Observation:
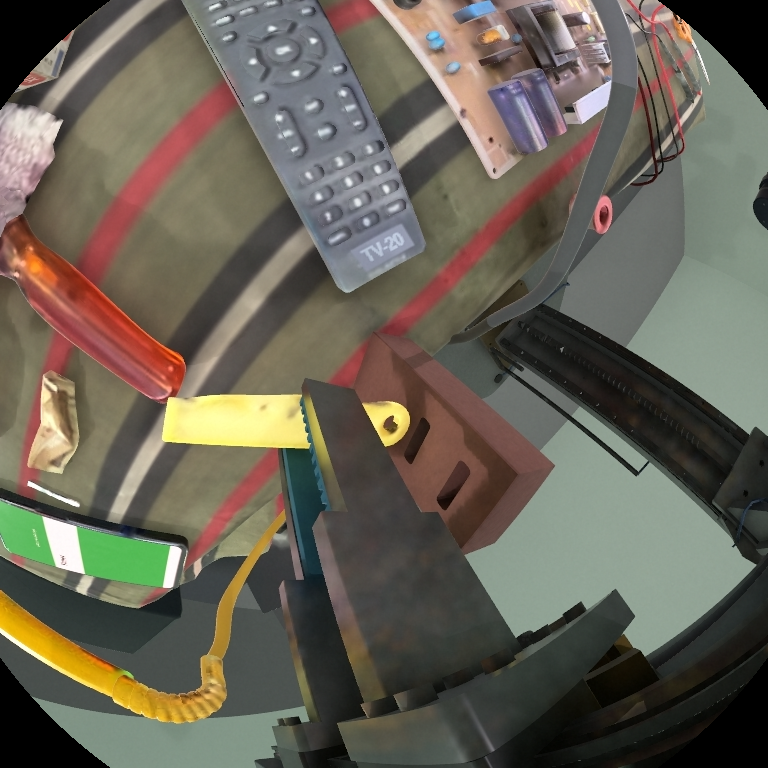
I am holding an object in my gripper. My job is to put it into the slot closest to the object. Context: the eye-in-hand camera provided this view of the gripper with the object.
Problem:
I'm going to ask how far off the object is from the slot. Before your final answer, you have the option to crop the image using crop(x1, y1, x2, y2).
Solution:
crop(240, 290, 510, 560)
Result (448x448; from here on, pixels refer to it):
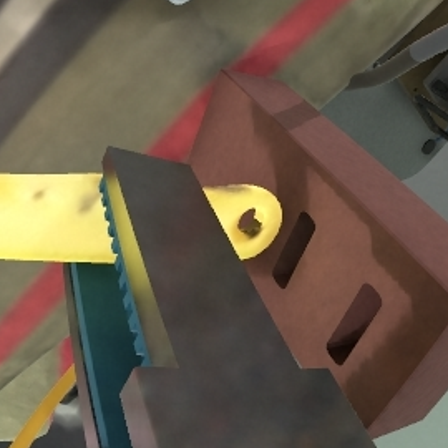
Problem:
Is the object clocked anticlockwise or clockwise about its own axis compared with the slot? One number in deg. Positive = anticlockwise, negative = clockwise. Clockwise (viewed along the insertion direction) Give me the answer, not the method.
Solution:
9
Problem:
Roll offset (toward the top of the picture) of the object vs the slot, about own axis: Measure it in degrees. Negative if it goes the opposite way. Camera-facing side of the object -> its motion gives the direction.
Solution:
9
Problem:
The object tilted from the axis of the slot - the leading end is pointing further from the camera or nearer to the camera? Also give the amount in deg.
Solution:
Further, 5°
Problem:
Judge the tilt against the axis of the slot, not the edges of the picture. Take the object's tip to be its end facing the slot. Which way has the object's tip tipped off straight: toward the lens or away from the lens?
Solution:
Away from the lens, by 5°.
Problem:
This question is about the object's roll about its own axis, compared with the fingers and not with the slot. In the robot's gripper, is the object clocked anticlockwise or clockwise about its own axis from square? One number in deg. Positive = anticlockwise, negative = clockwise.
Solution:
13
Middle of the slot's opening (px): (293, 251)
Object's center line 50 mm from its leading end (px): (80, 221)
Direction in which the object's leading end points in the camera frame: [0.78, 0.08, 0.62]
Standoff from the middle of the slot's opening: 4.9 mm
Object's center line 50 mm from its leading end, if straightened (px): (73, 218)
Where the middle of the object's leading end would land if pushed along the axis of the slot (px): (292, 224)
